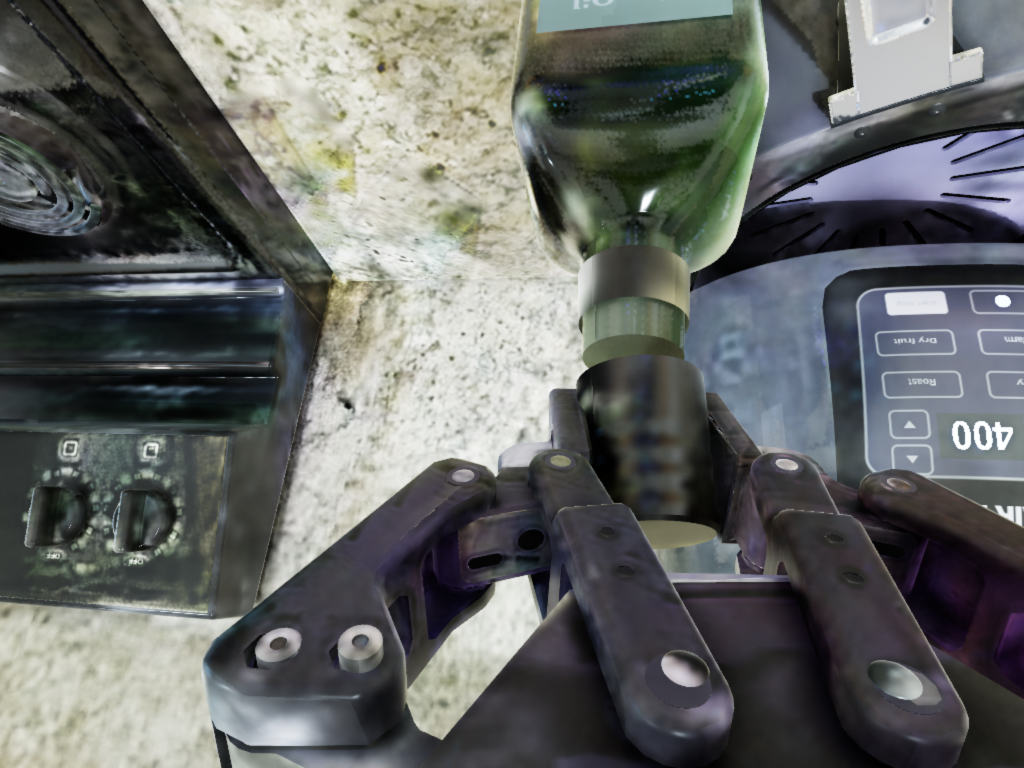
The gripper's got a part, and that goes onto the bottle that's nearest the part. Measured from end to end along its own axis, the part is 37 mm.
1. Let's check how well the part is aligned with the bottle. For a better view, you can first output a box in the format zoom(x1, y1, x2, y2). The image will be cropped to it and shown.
zoom(470, 220, 890, 640)
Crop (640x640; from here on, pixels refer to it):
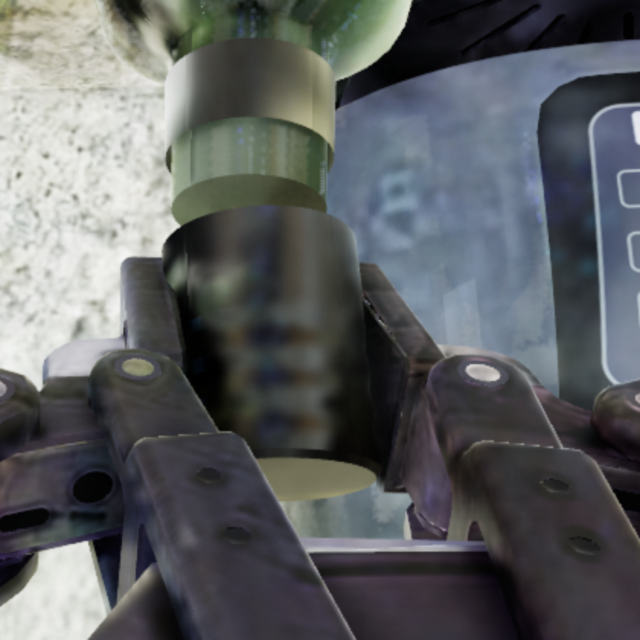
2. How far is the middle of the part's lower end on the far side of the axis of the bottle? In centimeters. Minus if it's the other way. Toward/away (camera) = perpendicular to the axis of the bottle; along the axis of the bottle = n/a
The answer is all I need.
-1.30
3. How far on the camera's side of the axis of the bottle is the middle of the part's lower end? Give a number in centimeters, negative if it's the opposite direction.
+1.30
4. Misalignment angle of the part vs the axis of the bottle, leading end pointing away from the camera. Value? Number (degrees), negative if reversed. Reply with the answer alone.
+0.6
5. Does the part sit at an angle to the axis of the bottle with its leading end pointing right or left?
Left
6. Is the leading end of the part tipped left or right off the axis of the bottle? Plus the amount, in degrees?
3.7° left
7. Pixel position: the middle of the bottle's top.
x=247, y=211
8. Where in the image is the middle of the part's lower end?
x=257, y=250
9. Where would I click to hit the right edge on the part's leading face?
x=355, y=245
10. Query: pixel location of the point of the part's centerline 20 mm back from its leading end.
x=265, y=368
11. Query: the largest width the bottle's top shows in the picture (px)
157
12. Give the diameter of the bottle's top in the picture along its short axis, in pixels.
70
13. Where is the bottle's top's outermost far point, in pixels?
x=248, y=244
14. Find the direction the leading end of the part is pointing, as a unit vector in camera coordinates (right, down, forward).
[0.02, -0.90, 0.43]
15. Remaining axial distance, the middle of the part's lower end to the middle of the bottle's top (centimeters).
1.37 cm
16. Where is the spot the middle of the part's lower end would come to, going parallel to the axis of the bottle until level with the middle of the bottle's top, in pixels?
x=257, y=175
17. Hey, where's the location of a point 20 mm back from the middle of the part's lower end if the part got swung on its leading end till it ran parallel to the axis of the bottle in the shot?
x=256, y=368
